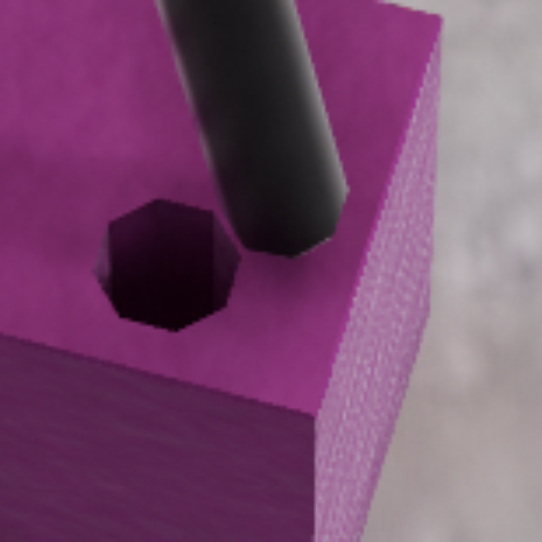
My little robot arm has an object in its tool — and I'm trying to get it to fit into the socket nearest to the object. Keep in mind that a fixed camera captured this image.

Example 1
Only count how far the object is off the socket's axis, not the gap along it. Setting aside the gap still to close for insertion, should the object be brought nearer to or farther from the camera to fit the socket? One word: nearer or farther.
nearer
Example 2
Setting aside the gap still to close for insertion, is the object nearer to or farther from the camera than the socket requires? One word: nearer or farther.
farther
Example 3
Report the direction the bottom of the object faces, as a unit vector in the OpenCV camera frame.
[0.11, 0.46, 0.88]
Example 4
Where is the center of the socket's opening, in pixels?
(166, 264)
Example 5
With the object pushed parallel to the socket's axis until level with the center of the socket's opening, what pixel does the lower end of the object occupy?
(288, 234)
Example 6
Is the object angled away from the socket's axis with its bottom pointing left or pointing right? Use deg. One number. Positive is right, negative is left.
+8
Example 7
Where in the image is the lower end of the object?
(288, 214)
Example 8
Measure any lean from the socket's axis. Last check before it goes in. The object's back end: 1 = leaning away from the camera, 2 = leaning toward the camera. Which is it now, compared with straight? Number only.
1
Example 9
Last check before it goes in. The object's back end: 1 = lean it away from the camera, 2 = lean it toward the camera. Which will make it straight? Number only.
2
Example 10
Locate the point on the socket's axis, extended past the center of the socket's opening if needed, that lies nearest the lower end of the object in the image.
(166, 244)
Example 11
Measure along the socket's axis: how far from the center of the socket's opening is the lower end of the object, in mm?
3 mm
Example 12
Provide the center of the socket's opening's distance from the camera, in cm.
59.8 cm
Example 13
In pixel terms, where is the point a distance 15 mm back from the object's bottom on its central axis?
(257, 109)
